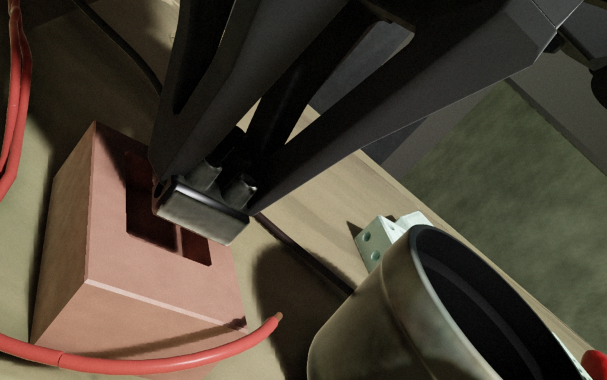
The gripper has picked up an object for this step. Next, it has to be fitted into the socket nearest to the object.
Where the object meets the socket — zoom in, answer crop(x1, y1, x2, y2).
crop(70, 110, 280, 320)
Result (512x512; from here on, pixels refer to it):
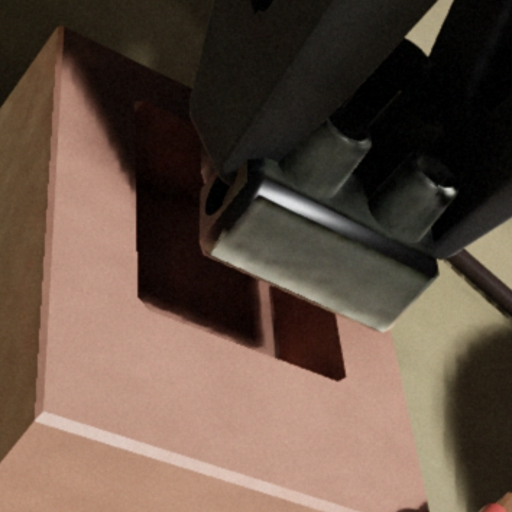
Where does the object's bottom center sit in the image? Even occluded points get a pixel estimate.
[287, 200]
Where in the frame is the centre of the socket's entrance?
[236, 234]
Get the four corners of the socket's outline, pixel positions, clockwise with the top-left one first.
[134, 95], [312, 180], [348, 385], [137, 306]
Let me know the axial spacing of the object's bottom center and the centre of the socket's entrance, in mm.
6.9
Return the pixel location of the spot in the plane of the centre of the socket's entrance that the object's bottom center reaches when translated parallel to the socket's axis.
[249, 246]
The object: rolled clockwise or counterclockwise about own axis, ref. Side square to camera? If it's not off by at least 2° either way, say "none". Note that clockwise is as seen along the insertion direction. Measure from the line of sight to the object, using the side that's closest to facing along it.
counterclockwise
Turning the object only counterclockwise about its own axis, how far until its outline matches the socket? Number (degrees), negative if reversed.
4
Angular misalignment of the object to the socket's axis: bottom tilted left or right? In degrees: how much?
0°
